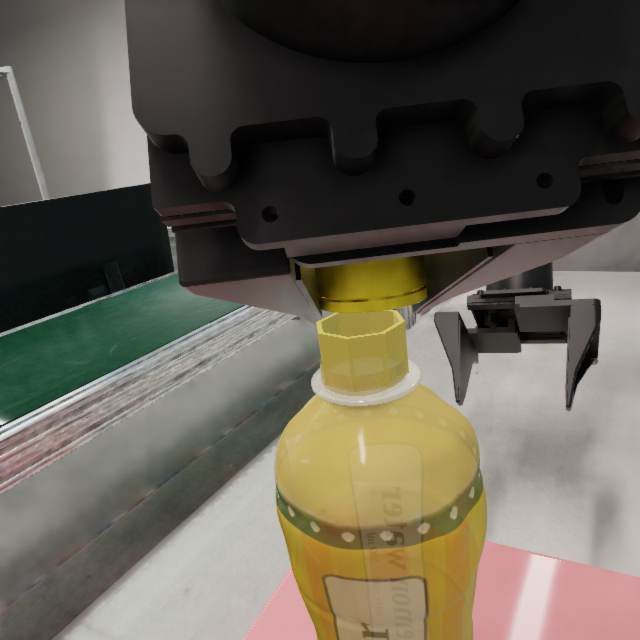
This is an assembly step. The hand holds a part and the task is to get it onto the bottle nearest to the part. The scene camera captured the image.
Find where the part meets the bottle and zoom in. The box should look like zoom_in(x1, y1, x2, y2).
zoom_in(260, 220, 440, 400)
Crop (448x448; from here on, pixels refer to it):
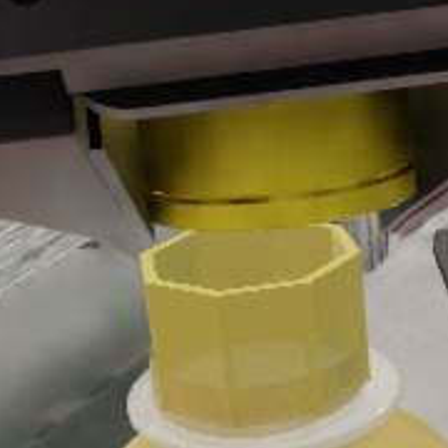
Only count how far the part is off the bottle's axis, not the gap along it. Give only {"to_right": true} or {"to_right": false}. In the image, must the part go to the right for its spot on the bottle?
{"to_right": false}
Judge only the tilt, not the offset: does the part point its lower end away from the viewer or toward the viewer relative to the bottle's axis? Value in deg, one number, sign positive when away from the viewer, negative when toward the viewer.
-6
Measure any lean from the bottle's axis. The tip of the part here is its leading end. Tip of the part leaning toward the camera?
Yes
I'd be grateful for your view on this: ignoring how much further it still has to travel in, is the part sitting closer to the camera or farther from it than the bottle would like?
farther
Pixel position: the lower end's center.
[279, 200]
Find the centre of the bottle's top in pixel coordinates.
[246, 253]
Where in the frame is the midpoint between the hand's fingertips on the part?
[256, 202]
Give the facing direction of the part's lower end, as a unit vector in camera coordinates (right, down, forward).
[0.12, 0.97, 0.22]
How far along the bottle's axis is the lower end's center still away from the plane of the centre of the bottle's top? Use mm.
5 mm
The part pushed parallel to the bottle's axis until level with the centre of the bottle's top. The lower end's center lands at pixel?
[283, 236]
